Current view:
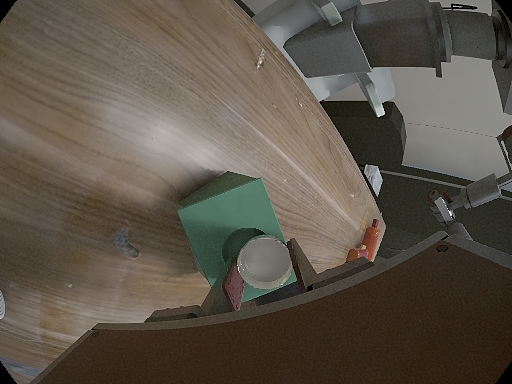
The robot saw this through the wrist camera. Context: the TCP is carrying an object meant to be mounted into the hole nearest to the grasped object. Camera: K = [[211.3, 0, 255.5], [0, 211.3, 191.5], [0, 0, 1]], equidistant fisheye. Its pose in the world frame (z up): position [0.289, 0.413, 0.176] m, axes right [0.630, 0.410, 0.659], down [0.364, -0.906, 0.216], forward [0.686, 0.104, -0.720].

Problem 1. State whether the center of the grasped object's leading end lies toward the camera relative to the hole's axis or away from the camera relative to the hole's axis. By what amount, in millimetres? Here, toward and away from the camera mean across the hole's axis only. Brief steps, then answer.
Leading end at [265, 259], hole at [248, 253]
Gap along the axis ≈ 5.1 mm
Pushed straight in, it lands at [264, 256]
Its miss has a component of 8.7 px away from the camera
Scale that way ≈ 1.22 px/mm
Offset = 8.7 / 1.22 = 7.1 mm
Answer: Away, 7.1 mm

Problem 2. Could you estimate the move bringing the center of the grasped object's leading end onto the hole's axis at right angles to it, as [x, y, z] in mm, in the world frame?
[-10.1, -2.6, -8.0]

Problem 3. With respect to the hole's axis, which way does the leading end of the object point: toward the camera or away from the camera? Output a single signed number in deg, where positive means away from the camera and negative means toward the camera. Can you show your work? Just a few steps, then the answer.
Leading end at [265, 259]
10 mm back along its center line: [265, 263]
If it were straight, that would be at [267, 263]
The difference has a component of 1.3 px toward the camera
At about 1.3 px/mm, that's 1.3 / 1.3 = 1.0 mm
Its rear end leans asin(1.0 / 10) = 6° that way, so its leading end points away from the camera
Answer: 6

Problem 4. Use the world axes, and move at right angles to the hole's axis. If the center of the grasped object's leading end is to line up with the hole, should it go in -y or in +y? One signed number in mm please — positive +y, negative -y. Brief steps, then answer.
Move right ≈ -11.0 mm, along [0.54, 0.70, 0.47]
Move away from the camera ≈ -7.1 mm, along [0.59, -0.71, 0.38]
y: -11.0 × 0.7 + -7.1 × -0.71 = -2.7 mm
Answer: -2.7

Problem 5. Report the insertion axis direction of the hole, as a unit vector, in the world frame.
[0.61, 0.07, -0.79]

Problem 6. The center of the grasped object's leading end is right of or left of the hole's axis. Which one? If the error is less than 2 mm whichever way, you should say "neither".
Right

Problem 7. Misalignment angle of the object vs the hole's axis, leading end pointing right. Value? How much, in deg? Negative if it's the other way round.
10

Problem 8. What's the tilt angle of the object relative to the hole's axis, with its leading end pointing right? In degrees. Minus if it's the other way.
10

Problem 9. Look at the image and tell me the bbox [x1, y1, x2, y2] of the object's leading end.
[240, 234, 291, 281]

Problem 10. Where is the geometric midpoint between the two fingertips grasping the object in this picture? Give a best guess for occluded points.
[265, 262]

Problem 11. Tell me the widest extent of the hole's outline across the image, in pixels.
53 px

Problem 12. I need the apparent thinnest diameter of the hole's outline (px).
50 px

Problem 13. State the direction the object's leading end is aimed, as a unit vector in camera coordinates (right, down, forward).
[0.09, 0.02, 1.00]

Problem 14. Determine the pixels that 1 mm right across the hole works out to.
1.3

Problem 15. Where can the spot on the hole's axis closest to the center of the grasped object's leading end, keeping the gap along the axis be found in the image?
[248, 255]
